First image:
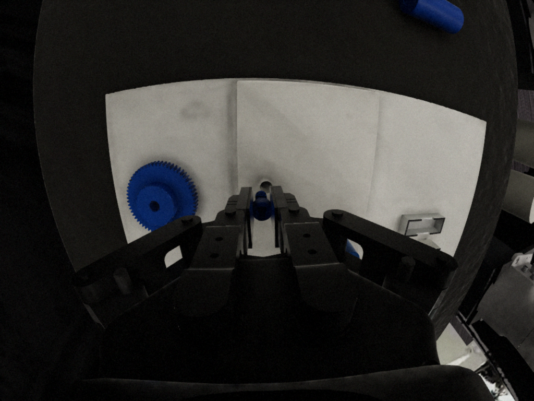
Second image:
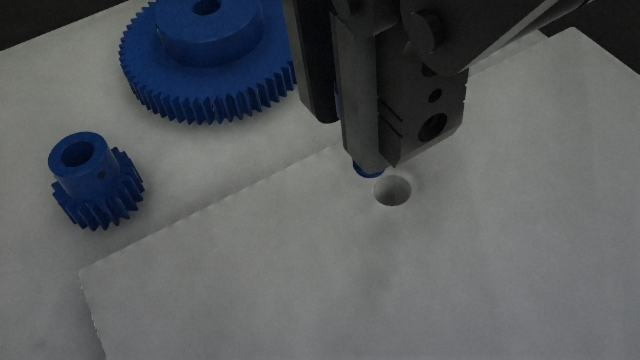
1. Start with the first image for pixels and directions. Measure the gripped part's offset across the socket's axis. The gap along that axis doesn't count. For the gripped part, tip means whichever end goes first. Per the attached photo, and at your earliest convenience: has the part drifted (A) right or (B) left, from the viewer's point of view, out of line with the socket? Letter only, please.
B
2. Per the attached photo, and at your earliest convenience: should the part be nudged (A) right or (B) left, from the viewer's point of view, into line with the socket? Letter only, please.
A
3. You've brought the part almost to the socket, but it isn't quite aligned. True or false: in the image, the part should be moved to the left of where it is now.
False
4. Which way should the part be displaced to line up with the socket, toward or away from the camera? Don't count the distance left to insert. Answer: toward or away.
toward
